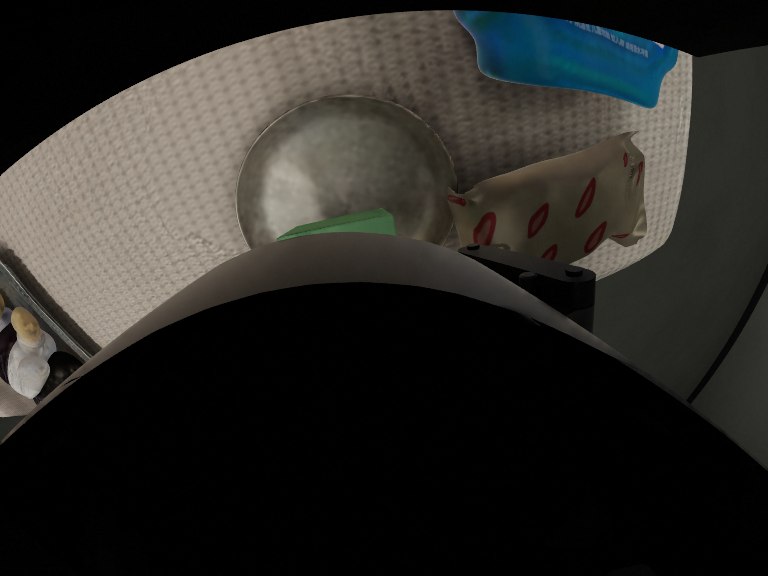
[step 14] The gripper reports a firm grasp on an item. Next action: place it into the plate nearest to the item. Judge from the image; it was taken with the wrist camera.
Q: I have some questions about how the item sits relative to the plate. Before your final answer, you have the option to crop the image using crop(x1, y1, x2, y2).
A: crop(110, 0, 540, 430)
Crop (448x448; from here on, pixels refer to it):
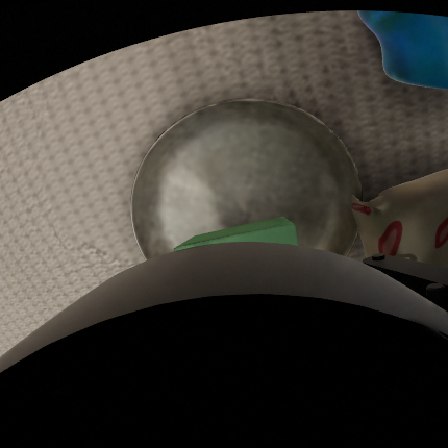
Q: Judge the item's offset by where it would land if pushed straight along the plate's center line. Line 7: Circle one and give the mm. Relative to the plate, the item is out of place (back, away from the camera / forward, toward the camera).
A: Back, away from the camera, 18.8 mm
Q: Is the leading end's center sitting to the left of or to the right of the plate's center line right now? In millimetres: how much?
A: left, 2.6 mm
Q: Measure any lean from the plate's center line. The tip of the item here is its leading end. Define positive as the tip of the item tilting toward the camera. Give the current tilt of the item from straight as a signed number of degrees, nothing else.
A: -20
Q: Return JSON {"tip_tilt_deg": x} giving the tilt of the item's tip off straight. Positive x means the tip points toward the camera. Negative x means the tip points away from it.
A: {"tip_tilt_deg": -20}
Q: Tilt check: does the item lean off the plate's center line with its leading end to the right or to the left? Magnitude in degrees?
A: right, 1°
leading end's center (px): (247, 269)
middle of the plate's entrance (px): (247, 219)
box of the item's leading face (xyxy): [192, 216, 299, 320]
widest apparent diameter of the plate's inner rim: 227 px
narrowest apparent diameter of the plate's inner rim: 207 px
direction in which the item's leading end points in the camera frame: [-0.10, -0.30, 0.95]
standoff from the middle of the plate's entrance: 25.3 mm
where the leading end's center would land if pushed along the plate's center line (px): (245, 247)
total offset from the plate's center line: 18.9 mm
